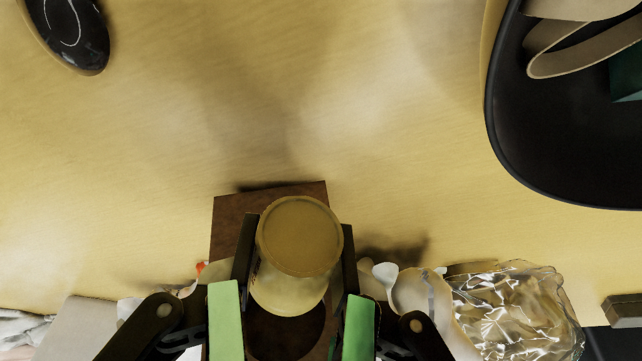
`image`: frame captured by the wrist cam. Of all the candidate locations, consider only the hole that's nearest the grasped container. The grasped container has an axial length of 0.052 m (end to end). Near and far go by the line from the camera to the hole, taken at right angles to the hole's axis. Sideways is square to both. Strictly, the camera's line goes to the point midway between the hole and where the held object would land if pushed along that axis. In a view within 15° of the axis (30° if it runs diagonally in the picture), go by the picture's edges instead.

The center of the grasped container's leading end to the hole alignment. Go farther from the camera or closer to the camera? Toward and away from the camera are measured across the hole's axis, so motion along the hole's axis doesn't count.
Closer
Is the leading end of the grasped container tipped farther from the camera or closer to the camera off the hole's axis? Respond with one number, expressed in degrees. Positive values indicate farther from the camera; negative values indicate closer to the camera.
+9
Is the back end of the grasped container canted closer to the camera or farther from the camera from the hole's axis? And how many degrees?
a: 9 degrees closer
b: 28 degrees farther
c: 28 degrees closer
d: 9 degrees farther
a
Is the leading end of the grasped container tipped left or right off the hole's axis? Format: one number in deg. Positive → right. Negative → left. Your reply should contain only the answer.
-12
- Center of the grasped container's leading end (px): x=287, y=271
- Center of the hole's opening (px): x=280, y=311
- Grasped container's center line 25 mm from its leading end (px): x=293, y=254
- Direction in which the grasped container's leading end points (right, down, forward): [-0.20, 0.56, 0.81]
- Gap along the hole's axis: 17.4 mm
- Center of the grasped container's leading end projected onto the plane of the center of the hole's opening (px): x=292, y=282
